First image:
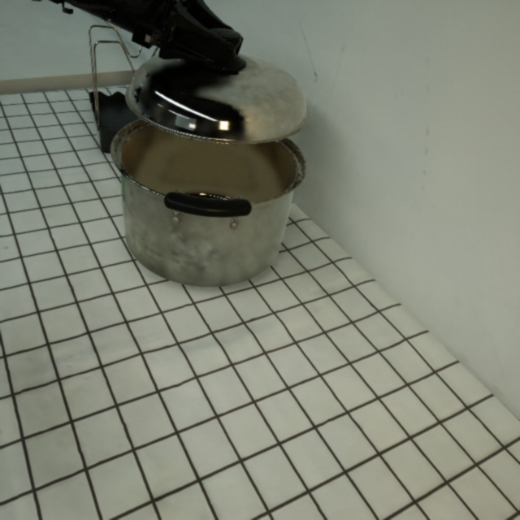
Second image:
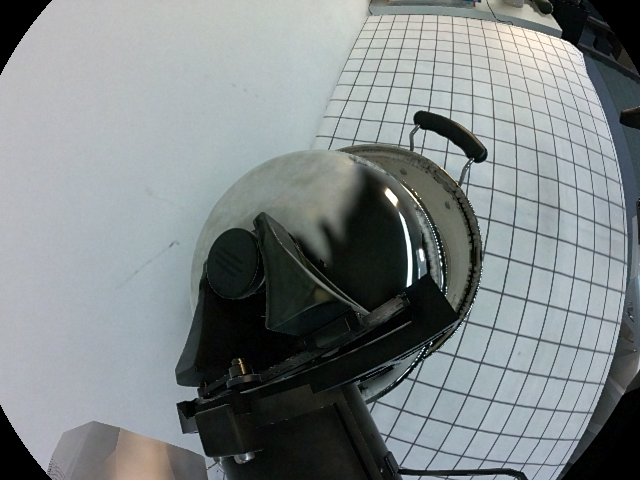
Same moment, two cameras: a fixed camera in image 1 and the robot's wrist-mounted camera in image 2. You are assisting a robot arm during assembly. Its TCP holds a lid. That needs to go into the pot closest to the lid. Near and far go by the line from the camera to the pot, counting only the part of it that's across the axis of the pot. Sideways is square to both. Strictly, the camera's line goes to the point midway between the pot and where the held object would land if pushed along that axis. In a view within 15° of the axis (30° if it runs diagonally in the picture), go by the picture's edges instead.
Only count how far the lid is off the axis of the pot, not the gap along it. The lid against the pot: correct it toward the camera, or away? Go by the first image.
toward the camera
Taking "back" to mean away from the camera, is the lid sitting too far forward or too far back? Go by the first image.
too far back
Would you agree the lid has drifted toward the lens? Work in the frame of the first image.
No
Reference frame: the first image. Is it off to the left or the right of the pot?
right
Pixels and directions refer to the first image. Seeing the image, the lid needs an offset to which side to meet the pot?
The left
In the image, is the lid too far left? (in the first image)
No
